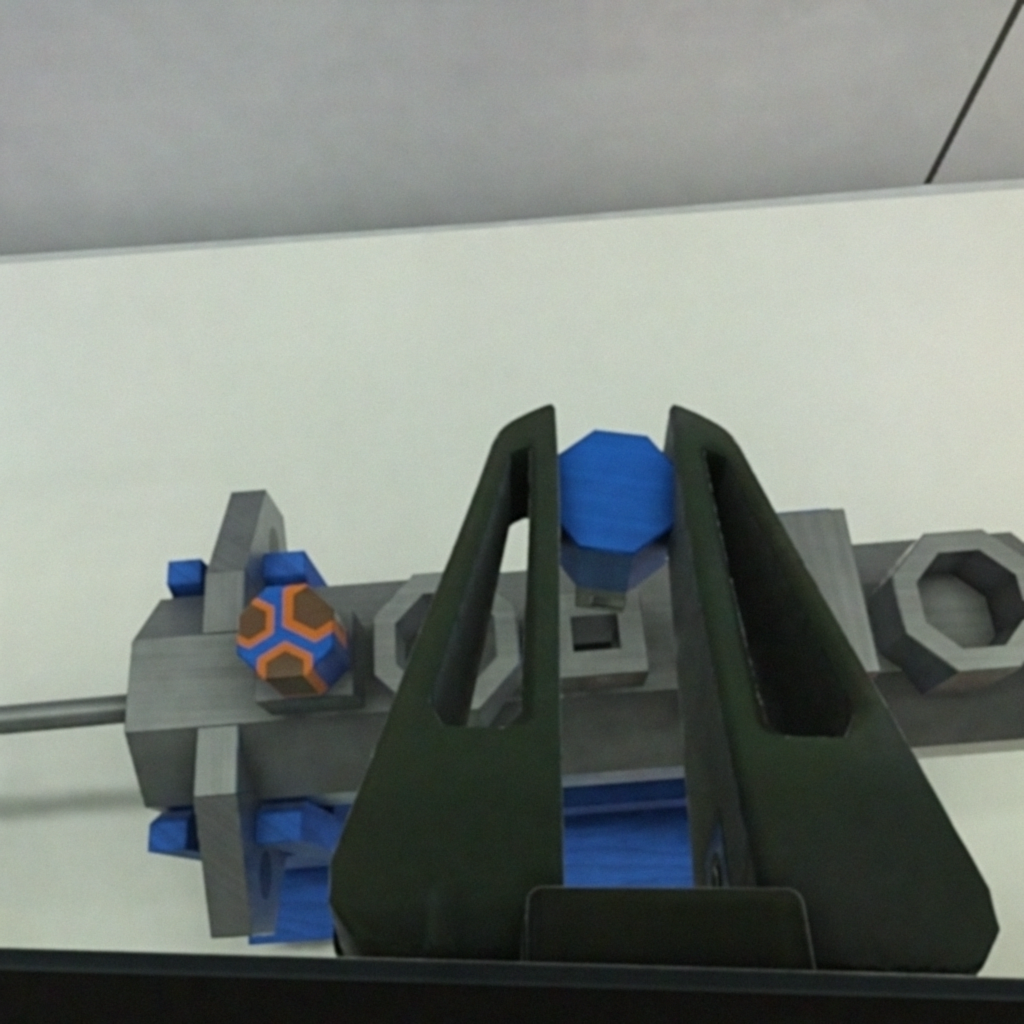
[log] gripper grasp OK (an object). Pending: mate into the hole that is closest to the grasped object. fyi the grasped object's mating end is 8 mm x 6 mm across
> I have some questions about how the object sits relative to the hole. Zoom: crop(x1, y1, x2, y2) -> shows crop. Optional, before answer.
crop(460, 460, 660, 660)
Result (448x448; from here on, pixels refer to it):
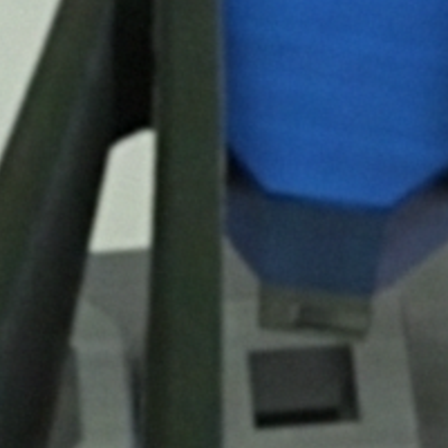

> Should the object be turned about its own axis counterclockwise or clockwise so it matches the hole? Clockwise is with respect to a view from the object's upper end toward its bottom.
Counterclockwise

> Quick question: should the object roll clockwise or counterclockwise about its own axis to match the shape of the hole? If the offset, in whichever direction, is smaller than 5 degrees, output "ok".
Counterclockwise

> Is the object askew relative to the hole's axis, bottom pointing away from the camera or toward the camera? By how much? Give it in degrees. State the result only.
Away, 1 degree

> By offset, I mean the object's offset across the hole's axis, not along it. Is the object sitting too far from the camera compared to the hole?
Yes

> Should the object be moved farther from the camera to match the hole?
No

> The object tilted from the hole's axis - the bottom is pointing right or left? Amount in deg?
Right, 1 degree

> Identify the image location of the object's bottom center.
(317, 297)

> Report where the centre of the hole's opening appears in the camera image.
(303, 386)

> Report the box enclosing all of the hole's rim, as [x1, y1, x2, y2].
[245, 341, 362, 431]

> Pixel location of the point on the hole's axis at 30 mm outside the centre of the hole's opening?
(322, 266)

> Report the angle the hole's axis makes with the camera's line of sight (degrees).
16 degrees

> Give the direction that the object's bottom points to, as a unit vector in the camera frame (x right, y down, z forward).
[0.05, 0.38, 0.93]

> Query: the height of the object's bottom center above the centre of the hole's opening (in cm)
2.1 cm

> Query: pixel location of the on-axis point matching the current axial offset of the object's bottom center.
(315, 307)

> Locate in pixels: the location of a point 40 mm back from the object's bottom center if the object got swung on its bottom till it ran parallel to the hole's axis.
(352, 73)
